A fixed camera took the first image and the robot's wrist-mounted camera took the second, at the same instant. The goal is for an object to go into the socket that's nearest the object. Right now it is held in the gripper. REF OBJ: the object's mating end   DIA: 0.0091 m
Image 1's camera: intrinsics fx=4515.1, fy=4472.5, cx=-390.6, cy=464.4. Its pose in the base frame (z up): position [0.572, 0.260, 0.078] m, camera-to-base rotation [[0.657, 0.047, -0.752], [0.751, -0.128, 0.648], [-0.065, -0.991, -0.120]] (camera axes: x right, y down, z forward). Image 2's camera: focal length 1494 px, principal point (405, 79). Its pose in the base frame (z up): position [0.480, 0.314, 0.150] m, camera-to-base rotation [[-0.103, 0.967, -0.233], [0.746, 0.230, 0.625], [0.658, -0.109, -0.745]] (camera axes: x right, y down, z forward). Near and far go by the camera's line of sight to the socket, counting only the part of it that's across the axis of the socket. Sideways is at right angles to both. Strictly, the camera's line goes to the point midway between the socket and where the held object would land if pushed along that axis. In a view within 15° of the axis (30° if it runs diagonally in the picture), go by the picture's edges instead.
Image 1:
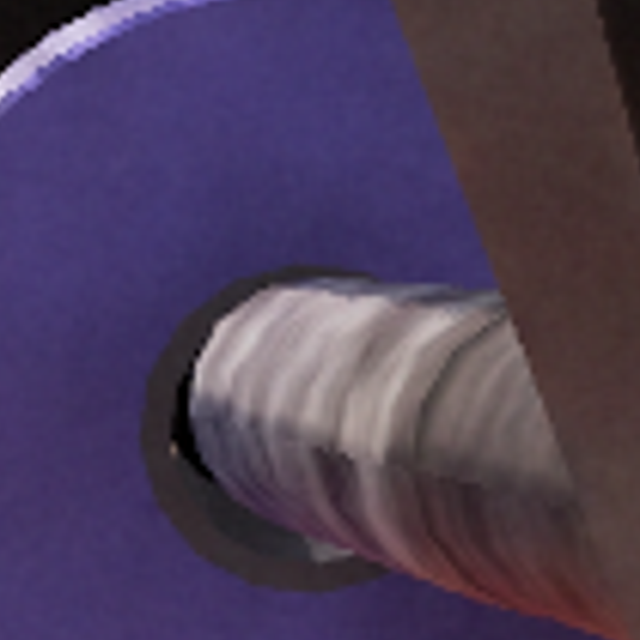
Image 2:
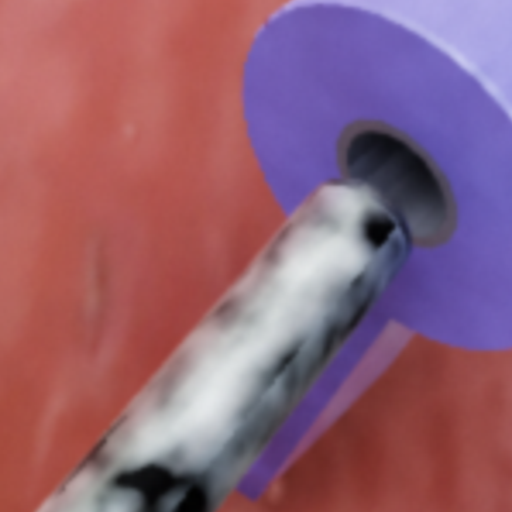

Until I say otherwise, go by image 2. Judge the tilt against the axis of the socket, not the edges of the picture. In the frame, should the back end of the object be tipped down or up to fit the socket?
up

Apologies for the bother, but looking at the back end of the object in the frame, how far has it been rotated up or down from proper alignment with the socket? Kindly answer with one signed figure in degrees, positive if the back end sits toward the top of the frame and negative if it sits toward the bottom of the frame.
-7°

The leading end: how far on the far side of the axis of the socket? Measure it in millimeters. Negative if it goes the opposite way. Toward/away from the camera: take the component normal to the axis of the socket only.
-1.6

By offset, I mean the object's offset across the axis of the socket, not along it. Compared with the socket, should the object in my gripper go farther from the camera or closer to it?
It should go farther from the camera.

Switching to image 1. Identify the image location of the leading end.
(308, 401)

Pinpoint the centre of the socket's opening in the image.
(308, 429)

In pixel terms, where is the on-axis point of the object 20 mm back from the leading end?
(419, 425)

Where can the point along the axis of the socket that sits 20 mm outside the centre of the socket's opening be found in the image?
(348, 498)

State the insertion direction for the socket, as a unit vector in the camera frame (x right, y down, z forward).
[0.09, -0.12, 0.99]

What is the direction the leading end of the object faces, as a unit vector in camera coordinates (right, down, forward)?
[-0.02, -0.05, 1.00]

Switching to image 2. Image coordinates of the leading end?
(368, 215)

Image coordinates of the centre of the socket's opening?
(395, 184)

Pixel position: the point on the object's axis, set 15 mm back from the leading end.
(260, 349)

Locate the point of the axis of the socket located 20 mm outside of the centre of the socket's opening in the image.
(229, 333)

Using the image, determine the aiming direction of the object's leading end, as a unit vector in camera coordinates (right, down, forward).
[0.51, -0.59, 0.62]

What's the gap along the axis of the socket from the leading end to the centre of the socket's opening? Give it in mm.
5.0 mm

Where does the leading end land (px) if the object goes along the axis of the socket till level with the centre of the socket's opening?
(407, 181)

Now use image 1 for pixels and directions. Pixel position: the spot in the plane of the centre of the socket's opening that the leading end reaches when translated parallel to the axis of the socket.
(299, 387)
